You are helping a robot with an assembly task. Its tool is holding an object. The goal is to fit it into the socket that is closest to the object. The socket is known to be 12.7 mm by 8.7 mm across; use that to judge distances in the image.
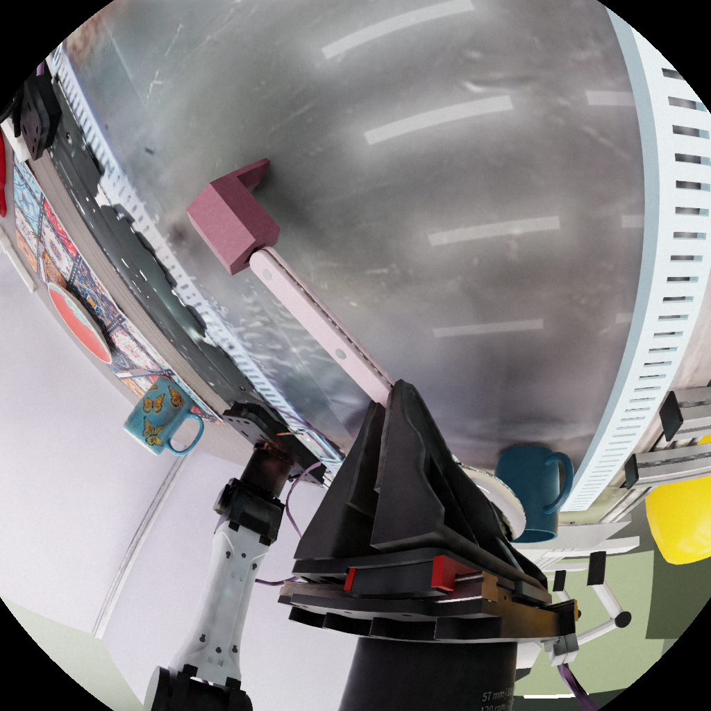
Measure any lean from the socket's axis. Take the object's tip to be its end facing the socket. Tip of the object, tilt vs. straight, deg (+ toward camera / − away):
-3°
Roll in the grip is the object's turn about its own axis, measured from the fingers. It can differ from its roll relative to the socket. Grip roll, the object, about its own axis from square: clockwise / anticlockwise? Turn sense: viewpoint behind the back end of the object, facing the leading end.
Anticlockwise
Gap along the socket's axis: 2.8 mm
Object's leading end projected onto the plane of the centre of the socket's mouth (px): (252, 248)
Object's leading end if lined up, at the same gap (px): (258, 257)
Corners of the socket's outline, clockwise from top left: (254, 248), (267, 242), (255, 257), (243, 264)
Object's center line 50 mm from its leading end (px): (334, 337)
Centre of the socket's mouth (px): (255, 253)
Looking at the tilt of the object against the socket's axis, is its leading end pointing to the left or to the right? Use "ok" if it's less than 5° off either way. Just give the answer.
ok
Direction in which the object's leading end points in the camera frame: [-0.67, -0.73, -0.17]
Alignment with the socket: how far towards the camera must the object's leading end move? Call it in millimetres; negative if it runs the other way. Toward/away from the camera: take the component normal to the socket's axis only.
-9.0
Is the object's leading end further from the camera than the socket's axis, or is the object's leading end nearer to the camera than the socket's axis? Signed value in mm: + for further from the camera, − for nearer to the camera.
-9.0
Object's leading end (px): (256, 252)
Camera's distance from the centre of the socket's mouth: 14.1 cm
